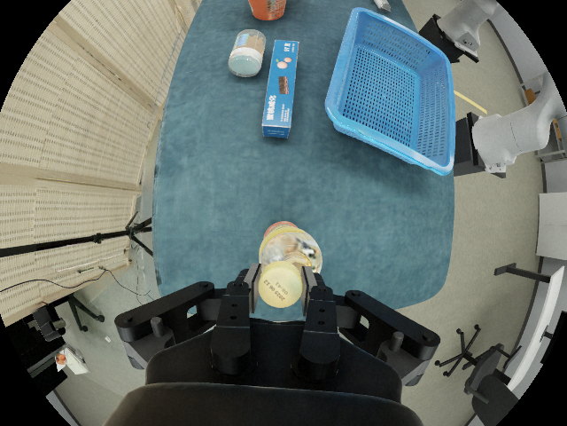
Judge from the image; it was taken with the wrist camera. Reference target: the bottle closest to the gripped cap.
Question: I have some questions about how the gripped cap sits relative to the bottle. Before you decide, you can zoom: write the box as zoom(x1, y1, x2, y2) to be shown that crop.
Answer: zoom(220, 220, 350, 350)
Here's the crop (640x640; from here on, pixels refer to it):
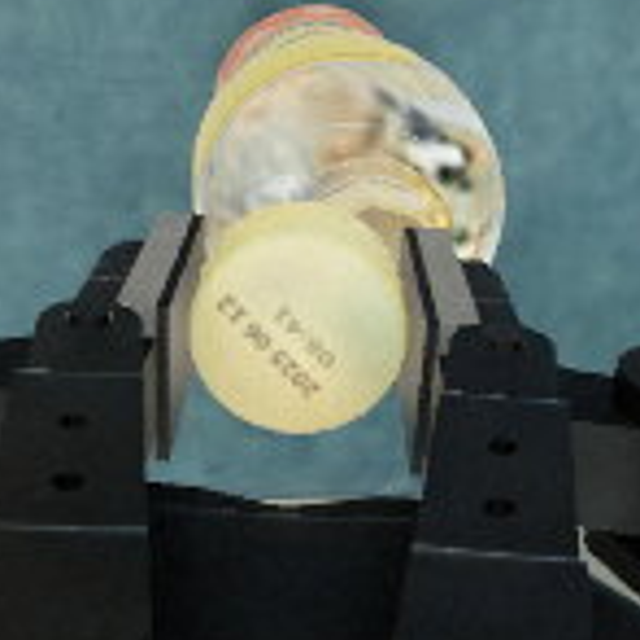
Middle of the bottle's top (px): [376, 270]
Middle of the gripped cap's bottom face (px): [300, 299]
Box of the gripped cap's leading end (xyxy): [198, 201, 401, 391]
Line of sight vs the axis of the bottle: 18.9°
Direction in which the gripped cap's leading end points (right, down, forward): [0.01, 0.00, 1.00]
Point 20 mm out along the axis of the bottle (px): [391, 310]
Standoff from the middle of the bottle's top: 15.9 mm
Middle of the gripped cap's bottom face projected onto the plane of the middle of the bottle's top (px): [296, 267]
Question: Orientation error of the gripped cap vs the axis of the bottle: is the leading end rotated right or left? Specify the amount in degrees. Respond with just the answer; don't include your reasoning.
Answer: 3.5° right
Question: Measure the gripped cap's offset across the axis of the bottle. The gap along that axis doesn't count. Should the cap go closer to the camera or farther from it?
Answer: Farther
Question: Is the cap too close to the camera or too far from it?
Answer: Too close
